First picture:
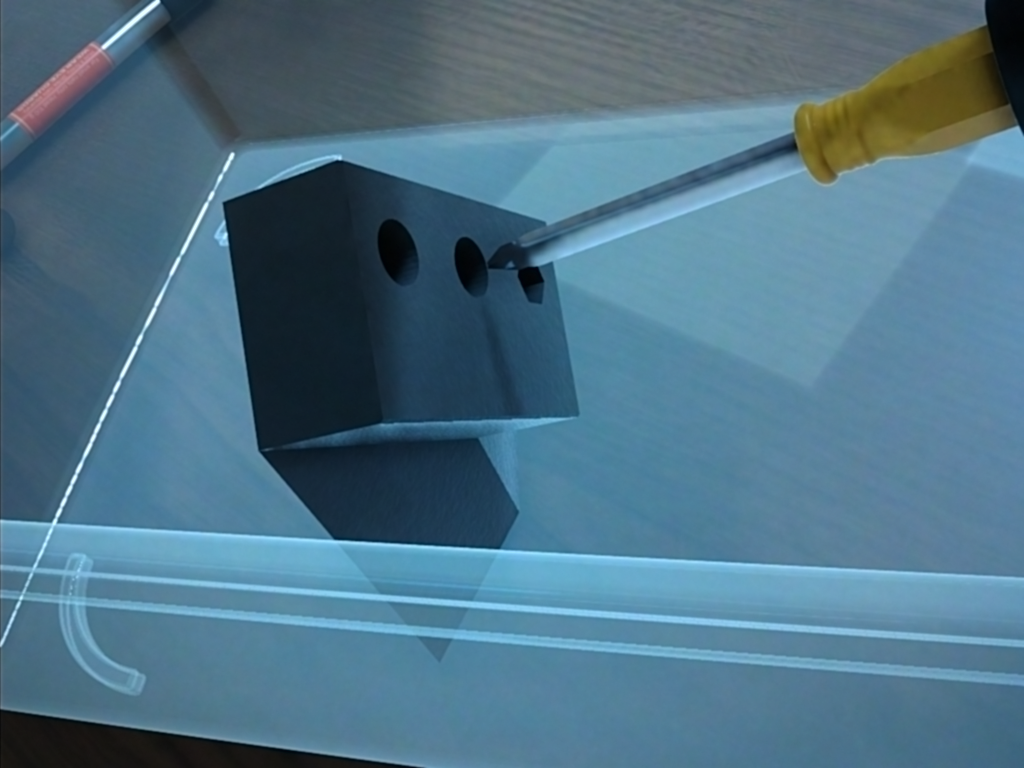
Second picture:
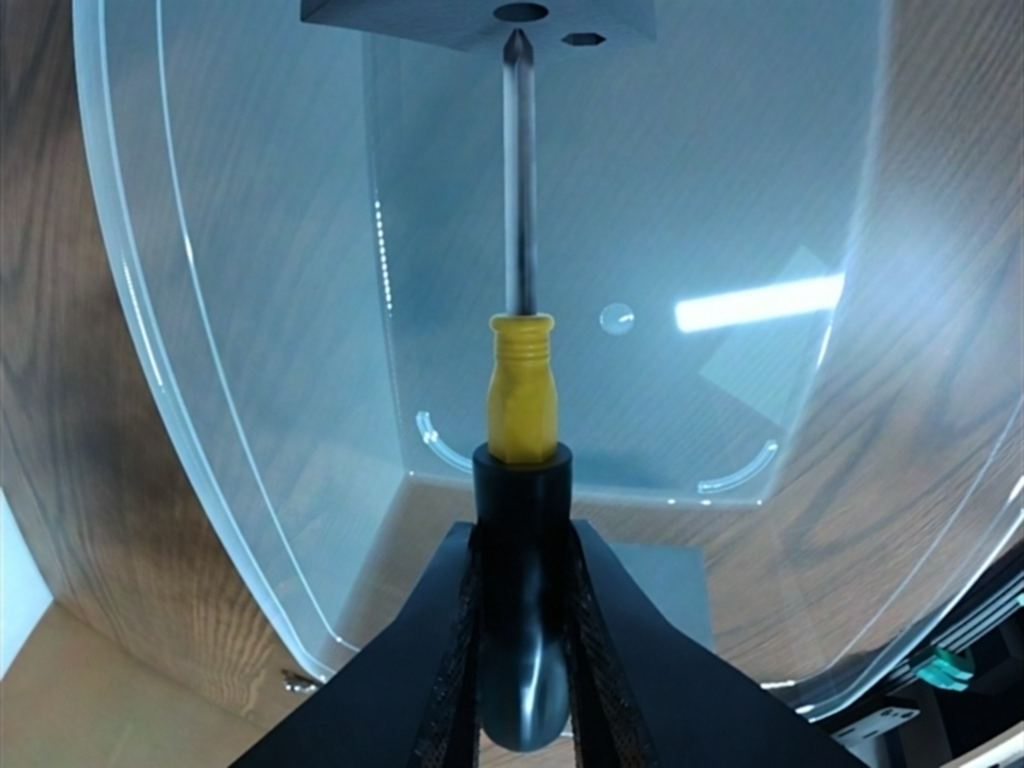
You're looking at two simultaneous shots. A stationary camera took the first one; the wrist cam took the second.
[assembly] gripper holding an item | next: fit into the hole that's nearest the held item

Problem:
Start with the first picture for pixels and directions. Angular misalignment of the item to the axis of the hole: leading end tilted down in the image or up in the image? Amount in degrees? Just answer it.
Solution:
Down, 4 degrees
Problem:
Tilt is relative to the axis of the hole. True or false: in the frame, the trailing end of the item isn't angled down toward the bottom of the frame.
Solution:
True
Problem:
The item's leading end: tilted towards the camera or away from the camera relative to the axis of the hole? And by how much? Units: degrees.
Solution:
Away, 4 degrees
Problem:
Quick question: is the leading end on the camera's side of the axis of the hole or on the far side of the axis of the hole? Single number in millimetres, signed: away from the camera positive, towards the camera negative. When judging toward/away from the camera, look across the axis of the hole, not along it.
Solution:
0
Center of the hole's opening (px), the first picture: (471, 267)
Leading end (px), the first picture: (489, 265)
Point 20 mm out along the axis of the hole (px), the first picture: (594, 231)
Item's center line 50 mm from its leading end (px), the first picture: (821, 142)
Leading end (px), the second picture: (518, 28)
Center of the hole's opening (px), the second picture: (520, 12)
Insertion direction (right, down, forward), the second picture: [-0.03, -0.95, -0.32]
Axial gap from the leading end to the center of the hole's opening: 3 mm
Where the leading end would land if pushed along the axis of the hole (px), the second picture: (517, 13)
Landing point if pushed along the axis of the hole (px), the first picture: (471, 270)
